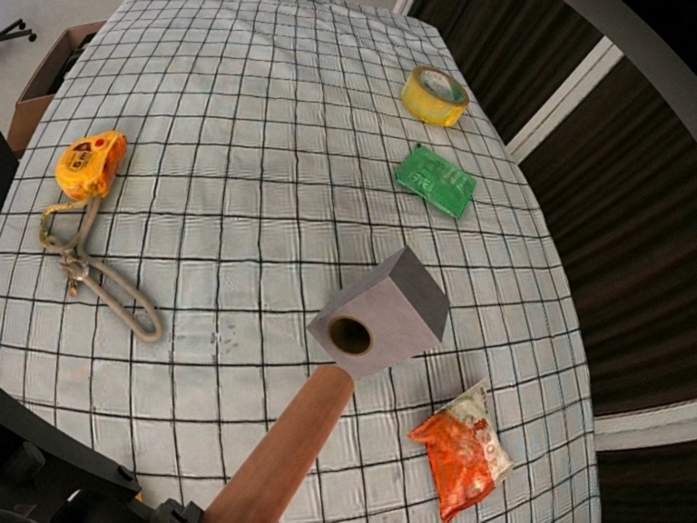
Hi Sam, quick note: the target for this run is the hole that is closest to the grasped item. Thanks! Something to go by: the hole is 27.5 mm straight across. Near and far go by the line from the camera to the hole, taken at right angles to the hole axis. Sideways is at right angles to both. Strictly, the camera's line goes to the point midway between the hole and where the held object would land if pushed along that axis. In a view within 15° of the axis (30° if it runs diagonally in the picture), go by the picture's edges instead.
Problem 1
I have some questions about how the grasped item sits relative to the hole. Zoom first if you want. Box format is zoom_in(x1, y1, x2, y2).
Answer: zoom_in(190, 273, 440, 523)
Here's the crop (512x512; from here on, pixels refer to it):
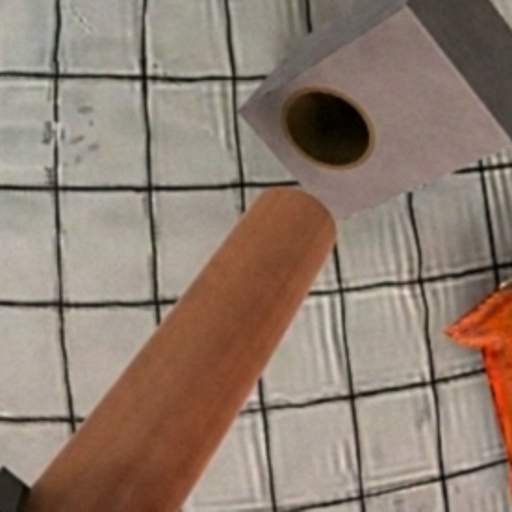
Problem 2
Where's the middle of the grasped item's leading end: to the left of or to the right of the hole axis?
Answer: right
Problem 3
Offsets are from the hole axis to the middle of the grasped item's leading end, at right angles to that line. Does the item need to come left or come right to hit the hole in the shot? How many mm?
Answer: Left, 6 mm
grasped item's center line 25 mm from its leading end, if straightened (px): (256, 282)
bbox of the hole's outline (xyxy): [286, 91, 369, 165]
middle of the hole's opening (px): (327, 129)
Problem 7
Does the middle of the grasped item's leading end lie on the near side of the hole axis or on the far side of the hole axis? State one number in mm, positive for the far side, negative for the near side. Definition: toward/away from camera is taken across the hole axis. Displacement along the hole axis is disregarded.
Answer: 9
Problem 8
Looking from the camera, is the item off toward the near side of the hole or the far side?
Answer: Far side
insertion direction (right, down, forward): [0.36, -0.38, 0.85]
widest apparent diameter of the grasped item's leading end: 92 px
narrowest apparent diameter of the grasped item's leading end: 62 px
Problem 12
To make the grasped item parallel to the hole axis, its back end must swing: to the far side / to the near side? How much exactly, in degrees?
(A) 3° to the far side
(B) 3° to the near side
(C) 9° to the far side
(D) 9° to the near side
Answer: A
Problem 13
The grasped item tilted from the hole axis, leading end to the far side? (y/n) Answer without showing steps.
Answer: yes
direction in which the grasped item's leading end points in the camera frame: [0.35, -0.33, 0.87]
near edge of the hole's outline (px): (345, 100)
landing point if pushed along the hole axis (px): (333, 158)
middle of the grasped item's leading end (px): (295, 221)
